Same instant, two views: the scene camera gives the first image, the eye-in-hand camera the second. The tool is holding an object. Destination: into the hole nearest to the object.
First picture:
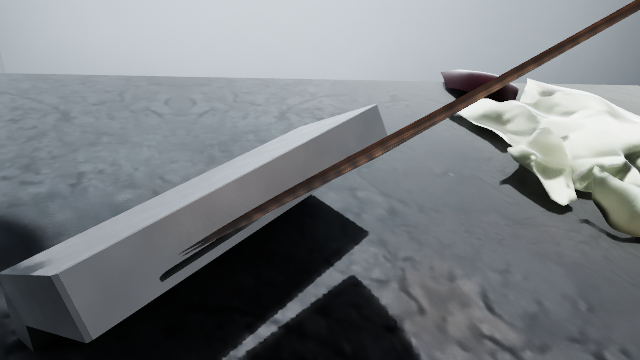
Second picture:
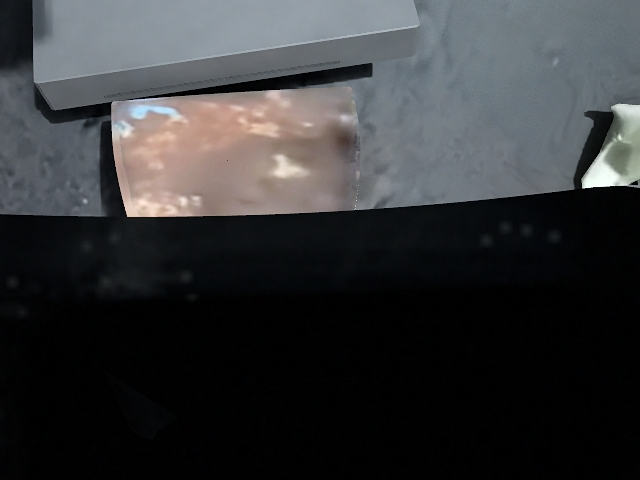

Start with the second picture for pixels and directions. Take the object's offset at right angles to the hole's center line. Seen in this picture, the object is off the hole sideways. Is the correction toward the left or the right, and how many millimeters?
Toward the left, 2.7 mm
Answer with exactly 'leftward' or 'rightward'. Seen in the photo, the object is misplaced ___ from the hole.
rightward
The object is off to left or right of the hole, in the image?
Right
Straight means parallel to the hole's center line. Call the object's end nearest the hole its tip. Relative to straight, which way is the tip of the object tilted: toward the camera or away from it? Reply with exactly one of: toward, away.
away
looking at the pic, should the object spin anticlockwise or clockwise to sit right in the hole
anticlockwise
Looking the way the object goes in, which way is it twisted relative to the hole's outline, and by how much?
Clockwise, 5°
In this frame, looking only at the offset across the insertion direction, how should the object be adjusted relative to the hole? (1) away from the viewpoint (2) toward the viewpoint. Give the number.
1
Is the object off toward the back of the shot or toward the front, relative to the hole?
Toward the front
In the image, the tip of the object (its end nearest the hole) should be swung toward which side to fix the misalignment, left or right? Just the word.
left
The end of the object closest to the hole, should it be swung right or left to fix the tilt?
It should be swung left.
